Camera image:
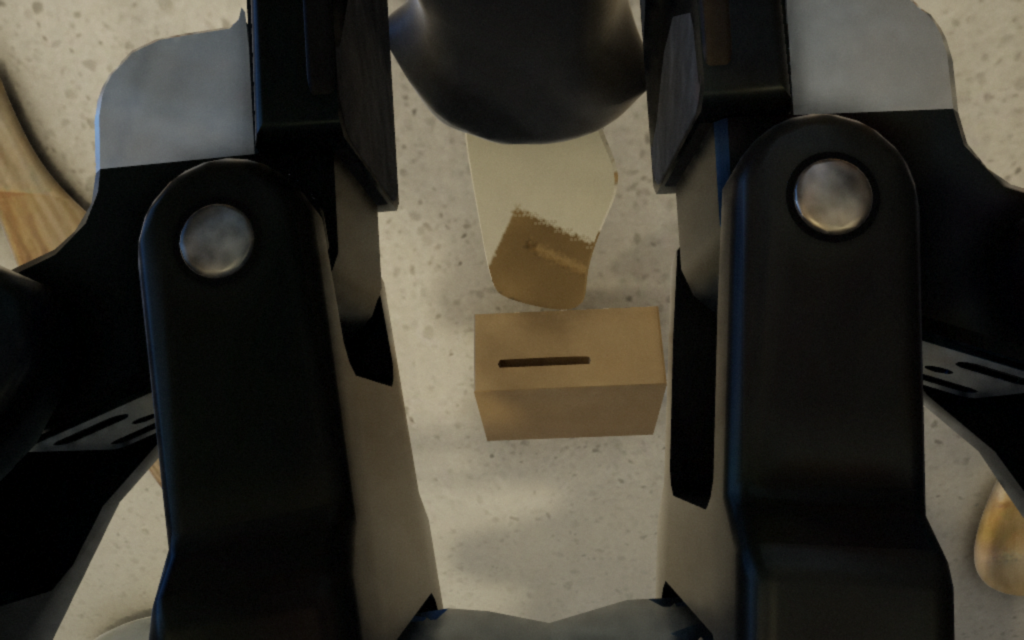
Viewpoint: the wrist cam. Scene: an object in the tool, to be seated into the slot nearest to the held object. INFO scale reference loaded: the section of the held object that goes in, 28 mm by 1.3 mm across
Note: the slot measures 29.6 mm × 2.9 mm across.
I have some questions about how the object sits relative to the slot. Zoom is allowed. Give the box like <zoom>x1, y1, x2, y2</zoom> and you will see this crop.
<zoom>310, 30, 740, 460</zoom>
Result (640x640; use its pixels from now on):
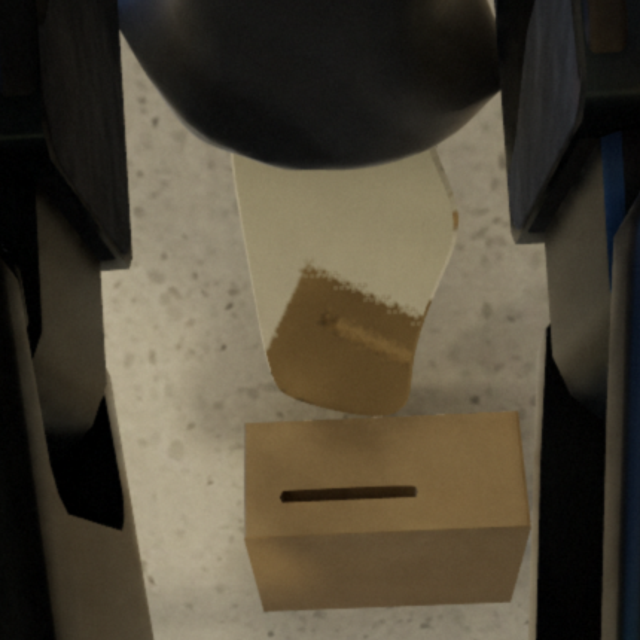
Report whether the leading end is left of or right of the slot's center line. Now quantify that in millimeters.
left, 0.4 mm
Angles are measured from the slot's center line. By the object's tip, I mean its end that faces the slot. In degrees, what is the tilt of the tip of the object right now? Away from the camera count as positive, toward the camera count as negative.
+15.1°
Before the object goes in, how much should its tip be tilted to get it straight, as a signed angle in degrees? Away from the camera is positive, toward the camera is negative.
-15.1°
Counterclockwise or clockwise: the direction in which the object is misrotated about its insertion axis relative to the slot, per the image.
clockwise
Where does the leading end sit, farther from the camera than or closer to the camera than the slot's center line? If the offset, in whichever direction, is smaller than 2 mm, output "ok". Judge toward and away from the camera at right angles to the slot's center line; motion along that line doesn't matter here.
farther
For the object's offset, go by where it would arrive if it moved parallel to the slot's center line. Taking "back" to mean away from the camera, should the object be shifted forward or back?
forward
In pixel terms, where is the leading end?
[340, 409]
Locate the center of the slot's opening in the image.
[348, 493]
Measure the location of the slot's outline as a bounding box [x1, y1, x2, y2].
[279, 485, 417, 502]
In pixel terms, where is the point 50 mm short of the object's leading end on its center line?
[334, 347]
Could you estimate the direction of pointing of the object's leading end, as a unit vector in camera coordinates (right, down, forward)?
[0.05, 0.20, 0.98]
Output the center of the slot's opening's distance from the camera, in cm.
26.5 cm
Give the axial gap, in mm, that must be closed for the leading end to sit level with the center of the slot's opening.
6.1 mm
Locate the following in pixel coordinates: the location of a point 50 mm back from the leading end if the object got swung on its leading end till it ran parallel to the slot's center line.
[331, 280]
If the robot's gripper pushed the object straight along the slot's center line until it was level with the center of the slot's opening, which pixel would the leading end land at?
[341, 422]
